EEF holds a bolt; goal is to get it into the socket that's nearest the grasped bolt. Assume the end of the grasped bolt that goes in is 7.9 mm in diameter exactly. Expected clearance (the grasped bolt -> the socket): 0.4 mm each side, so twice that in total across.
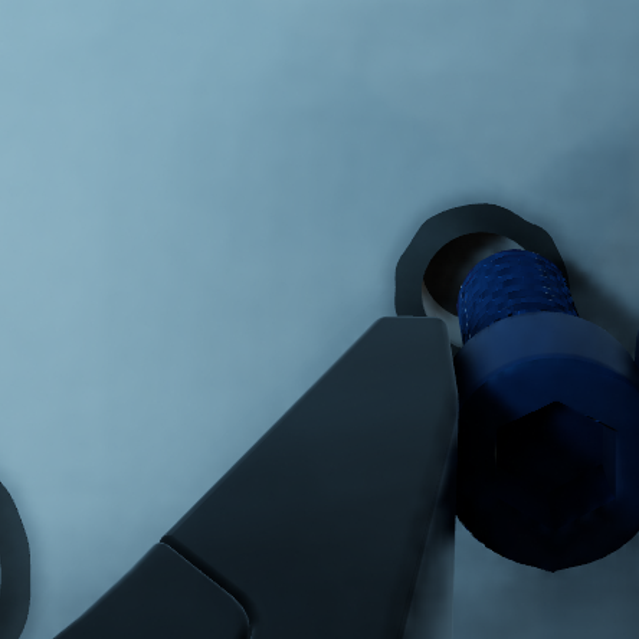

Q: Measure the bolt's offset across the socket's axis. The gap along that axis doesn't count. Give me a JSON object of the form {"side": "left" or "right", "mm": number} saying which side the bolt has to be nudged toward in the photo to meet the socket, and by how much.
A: {"side": "left", "mm": 2.0}
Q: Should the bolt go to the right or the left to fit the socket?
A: It should go to the left.
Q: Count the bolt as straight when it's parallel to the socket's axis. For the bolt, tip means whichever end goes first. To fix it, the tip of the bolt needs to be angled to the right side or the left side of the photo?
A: It needs to be angled to the right side.
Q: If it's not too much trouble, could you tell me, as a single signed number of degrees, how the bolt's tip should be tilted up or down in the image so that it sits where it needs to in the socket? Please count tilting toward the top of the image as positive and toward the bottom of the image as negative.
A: -6°
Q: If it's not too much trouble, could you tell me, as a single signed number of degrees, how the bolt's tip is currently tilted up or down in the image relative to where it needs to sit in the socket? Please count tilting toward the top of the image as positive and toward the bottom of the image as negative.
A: +6°
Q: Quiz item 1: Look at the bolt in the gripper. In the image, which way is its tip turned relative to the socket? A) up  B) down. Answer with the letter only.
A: A
